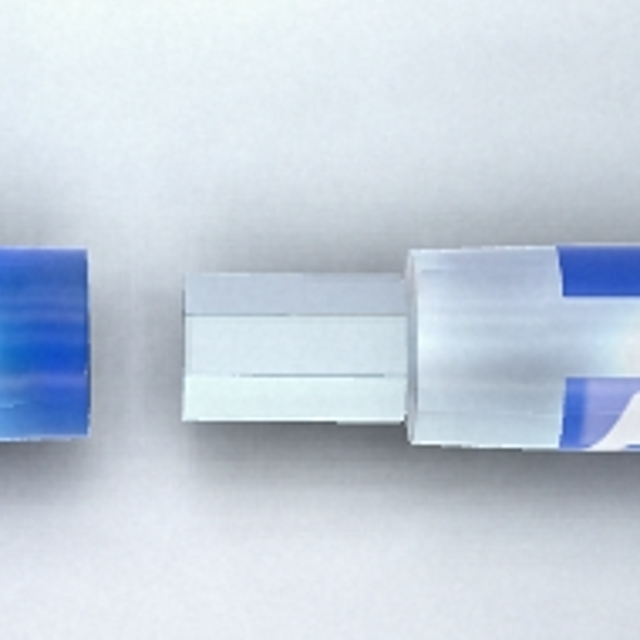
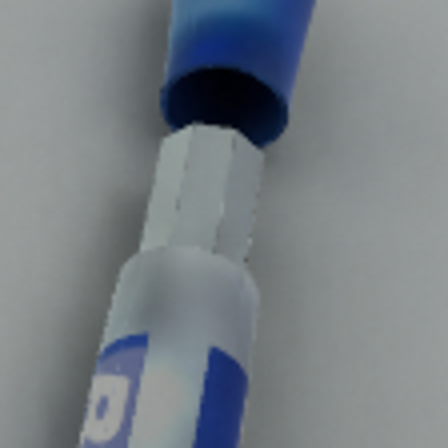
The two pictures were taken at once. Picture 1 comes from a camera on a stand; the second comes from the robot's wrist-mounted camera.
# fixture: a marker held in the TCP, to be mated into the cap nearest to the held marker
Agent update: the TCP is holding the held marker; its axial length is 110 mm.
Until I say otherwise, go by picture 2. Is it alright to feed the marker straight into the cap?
Yes. It's lined up and straight, so slide it straight in.

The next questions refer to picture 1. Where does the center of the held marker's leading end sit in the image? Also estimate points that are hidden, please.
(183,347)

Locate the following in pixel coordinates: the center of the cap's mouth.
(88,342)

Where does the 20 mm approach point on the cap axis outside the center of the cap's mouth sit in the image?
(329,341)

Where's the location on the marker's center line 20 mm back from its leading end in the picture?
(424,347)

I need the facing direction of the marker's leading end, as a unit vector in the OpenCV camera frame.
[-1.00, 0.00, 0.04]

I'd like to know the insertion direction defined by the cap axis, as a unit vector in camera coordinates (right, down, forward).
[-1.00, 0.01, 0.04]

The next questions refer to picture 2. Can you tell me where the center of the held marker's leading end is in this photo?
(212,160)

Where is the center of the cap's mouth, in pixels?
(224,110)

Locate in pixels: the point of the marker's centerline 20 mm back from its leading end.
(186,297)

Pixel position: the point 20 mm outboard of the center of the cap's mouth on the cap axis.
(201,241)

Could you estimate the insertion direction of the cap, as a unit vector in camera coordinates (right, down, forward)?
[0.15, -0.86, 0.49]

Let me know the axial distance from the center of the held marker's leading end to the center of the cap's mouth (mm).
7.9 mm

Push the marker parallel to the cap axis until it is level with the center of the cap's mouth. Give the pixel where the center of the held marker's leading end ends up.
(220,110)

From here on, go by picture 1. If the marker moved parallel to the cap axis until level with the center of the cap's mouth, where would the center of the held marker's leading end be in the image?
(88,347)

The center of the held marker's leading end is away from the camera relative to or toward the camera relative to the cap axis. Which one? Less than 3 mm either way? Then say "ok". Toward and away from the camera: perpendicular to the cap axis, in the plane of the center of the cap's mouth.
ok

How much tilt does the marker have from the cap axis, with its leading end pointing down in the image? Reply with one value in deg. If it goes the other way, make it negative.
0
